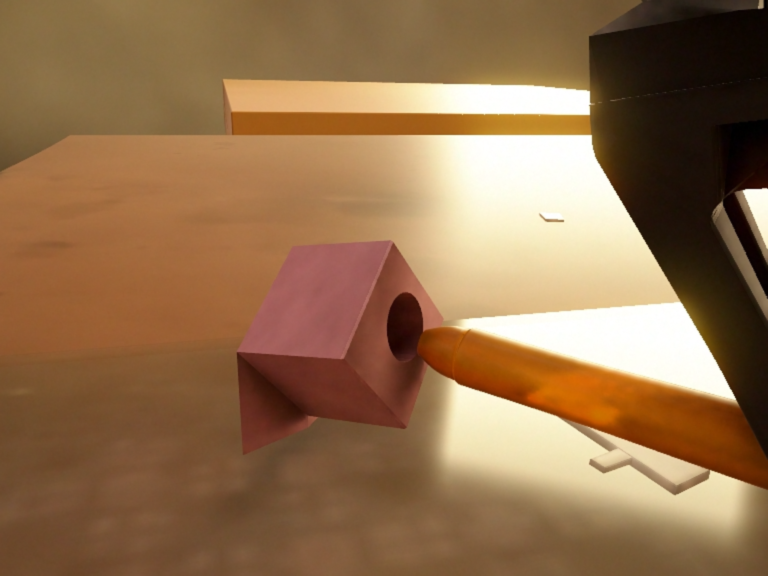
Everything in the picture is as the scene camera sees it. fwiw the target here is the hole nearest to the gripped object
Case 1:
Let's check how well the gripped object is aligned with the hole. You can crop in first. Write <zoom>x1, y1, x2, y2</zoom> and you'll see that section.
<zoom>360, 140, 680, 460</zoom>
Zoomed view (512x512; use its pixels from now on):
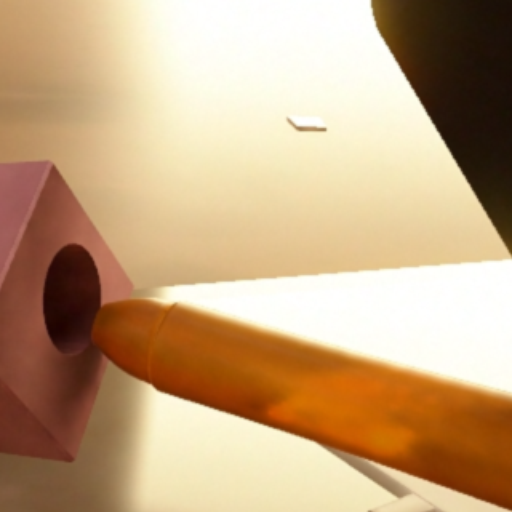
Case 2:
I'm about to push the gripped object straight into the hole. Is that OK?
Not yet. Swing the gripped object's tail end 13.4° up in the image and 5.6° closer to the camera, pivoting on its leading end. Shift the gripped object 3.5 mm up in the image and 5.8 mm closer to the camera. Then guide it straight in.
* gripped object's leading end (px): [101, 323]
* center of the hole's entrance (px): [73, 299]
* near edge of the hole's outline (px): [42, 297]
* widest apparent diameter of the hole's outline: 112 px
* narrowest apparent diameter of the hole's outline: 58 px
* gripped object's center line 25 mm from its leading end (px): [259, 372]
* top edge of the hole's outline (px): [75, 243]
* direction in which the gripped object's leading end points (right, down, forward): [-0.85, -0.23, 0.47]
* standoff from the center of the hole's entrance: 1.5 mm
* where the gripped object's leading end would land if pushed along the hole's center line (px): [92, 323]
